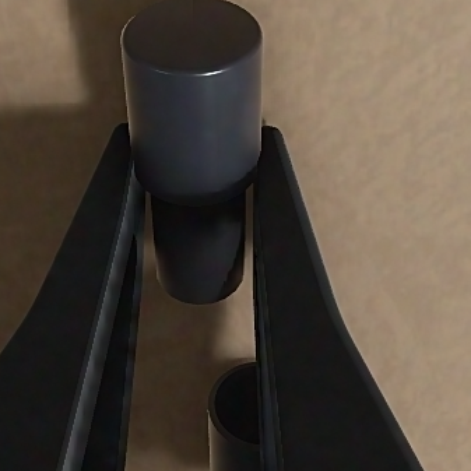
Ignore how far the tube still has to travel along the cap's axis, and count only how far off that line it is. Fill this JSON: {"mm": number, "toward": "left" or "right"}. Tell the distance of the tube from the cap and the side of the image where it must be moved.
{"mm": 9.2, "toward": "right"}

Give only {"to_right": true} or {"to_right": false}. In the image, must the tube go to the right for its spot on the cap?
{"to_right": true}

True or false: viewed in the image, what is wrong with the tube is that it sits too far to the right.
False

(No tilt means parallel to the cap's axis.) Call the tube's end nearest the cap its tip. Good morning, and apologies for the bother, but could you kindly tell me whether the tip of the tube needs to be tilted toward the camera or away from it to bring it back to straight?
Toward

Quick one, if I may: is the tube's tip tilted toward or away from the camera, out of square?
Away

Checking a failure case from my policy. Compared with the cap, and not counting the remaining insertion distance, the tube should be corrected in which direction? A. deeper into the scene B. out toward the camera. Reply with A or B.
B

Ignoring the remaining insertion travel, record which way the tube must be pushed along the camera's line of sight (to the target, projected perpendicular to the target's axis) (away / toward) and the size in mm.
Toward, 3.6 mm

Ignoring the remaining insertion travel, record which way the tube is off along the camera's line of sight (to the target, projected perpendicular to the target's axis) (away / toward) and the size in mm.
Away, 3.6 mm
